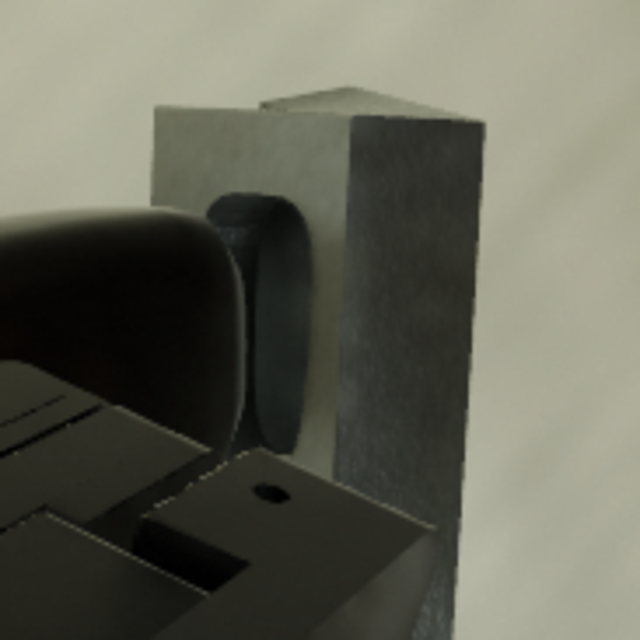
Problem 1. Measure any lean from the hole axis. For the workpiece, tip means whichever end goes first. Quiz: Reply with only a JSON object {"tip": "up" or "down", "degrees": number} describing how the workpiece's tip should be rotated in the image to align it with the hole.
{"tip": "down", "degrees": 8}

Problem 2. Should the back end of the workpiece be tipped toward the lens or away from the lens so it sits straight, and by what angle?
Away from the lens, 7°

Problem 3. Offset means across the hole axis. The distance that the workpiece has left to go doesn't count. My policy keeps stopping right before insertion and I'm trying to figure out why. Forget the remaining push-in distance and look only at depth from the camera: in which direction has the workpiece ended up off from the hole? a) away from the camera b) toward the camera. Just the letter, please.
b
